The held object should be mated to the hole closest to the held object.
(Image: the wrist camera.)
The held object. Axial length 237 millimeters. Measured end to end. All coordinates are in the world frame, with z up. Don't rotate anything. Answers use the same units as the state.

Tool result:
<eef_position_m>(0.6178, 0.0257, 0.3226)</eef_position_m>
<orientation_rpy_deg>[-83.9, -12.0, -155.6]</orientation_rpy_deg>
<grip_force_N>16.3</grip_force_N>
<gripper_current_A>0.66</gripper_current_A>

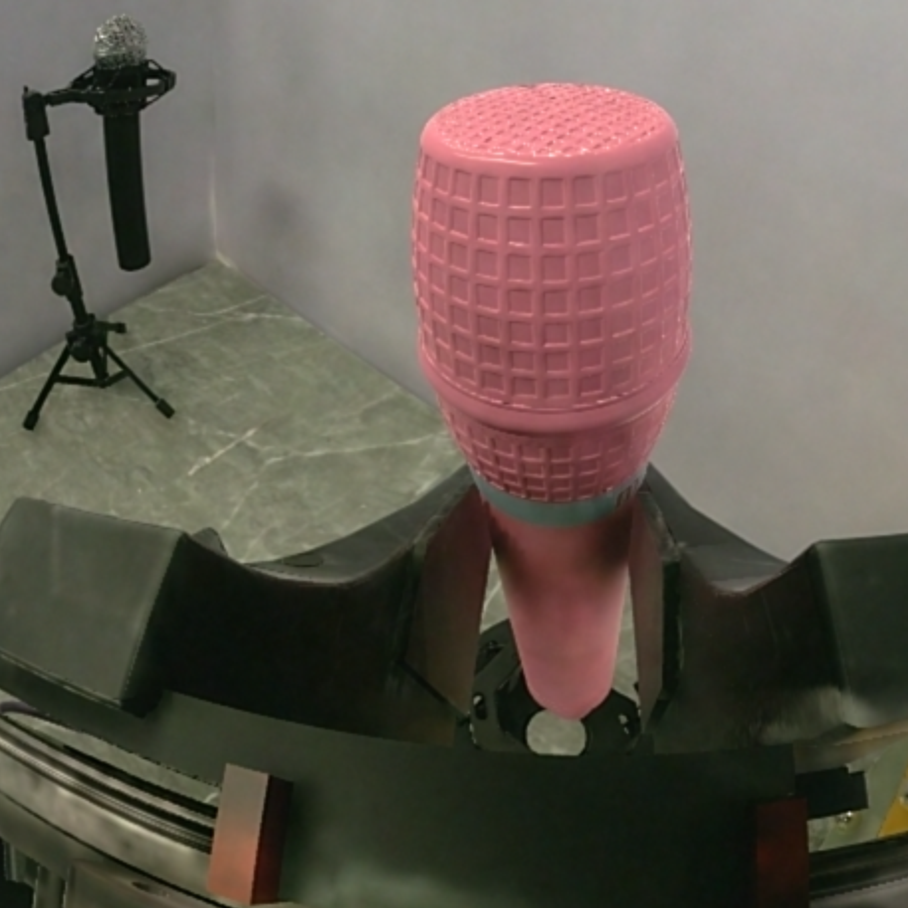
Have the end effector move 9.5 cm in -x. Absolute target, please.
(0.5228, 0.0257, 0.3226)
